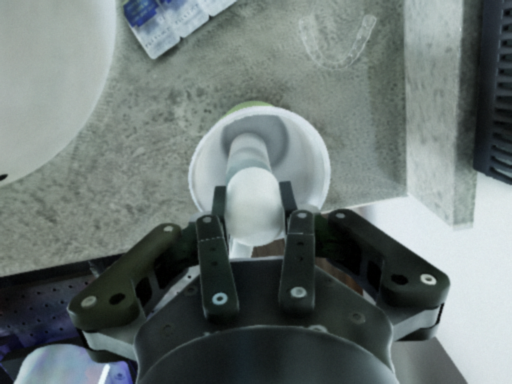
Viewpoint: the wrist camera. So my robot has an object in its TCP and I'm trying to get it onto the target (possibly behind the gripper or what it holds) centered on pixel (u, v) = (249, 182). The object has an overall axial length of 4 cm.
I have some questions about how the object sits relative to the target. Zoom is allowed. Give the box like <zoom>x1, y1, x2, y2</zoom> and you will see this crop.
<zoom>190, 120, 310, 240</zoom>
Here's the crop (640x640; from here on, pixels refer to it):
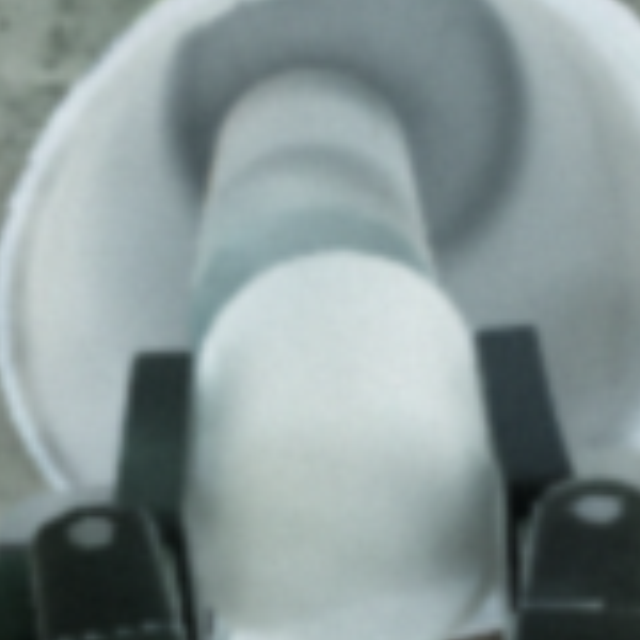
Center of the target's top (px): (317, 331)
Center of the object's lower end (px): (336, 379)
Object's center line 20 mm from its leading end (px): (342, 456)
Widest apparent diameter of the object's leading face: 275 px
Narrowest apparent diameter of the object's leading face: 243 px
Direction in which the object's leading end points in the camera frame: [-0.04, -0.45, 0.89]
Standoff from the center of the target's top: 18 mm
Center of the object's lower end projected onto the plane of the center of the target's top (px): (333, 327)

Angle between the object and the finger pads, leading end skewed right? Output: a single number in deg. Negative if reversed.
-1
